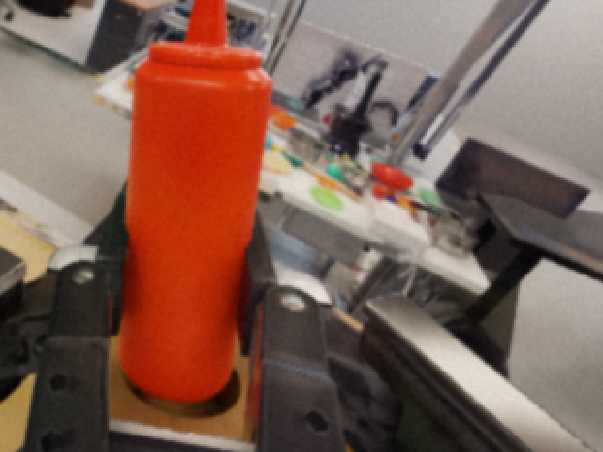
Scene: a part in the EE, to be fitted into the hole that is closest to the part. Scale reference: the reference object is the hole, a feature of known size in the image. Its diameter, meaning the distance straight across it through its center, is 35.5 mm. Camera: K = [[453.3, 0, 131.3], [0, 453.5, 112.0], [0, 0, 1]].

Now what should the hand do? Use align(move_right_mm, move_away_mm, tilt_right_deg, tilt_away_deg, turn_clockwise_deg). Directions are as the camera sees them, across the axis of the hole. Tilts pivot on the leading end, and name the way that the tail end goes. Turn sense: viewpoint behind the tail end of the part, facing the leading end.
align(2.3, -0.1, 1, 9, 0)
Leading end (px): (174, 358)
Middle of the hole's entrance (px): (180, 372)
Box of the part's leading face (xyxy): [118, 320, 230, 407]
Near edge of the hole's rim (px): (175, 416)
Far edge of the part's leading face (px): (178, 322)
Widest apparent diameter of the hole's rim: 124 px
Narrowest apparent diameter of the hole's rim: 76 px
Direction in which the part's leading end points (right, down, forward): [-0.06, 0.97, 0.23]
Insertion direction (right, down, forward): [-0.10, 0.99, 0.09]
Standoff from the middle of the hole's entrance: 3.7 mm
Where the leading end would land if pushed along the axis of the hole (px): (172, 370)
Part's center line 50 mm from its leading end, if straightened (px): (193, 194)
